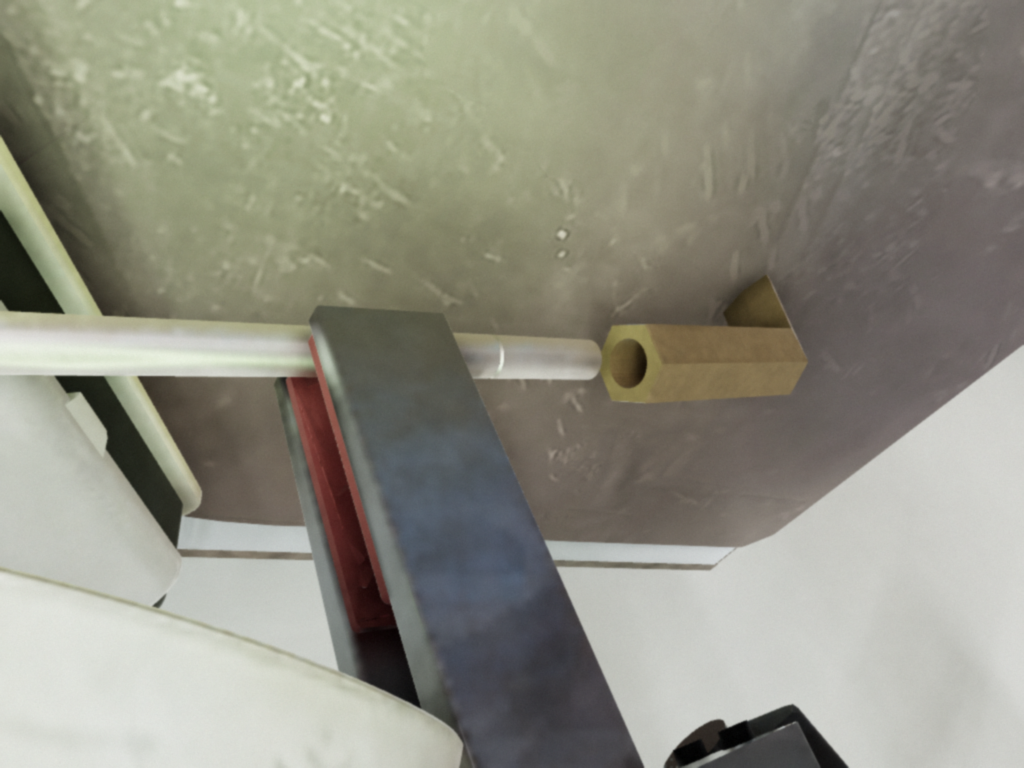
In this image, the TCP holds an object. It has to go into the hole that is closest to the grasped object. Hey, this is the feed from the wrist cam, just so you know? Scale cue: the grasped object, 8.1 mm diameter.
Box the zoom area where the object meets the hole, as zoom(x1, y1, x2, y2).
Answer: zoom(460, 260, 700, 500)
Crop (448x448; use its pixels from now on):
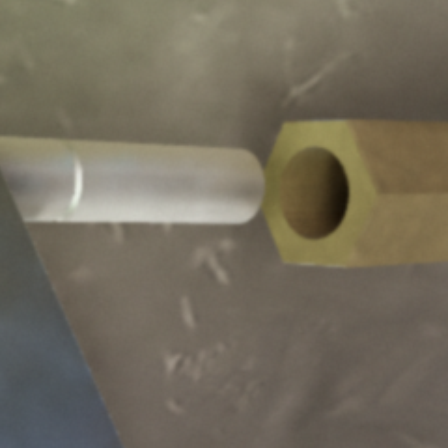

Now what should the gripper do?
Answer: Shift the object 0.8 mm toward the bottom of the picture and 6.2 mm to the near side. Then slide it straight in.
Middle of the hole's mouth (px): (313, 193)
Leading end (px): (243, 186)
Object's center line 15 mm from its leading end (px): (135, 183)
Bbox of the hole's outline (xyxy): [279, 146, 348, 239]
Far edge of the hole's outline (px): (279, 193)
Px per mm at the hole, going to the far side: 7.0
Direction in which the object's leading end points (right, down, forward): [0.79, 0.00, 0.61]
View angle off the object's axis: 47°
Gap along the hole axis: 4.2 mm
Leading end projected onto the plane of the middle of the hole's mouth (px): (271, 186)
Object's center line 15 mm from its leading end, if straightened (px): (137, 187)
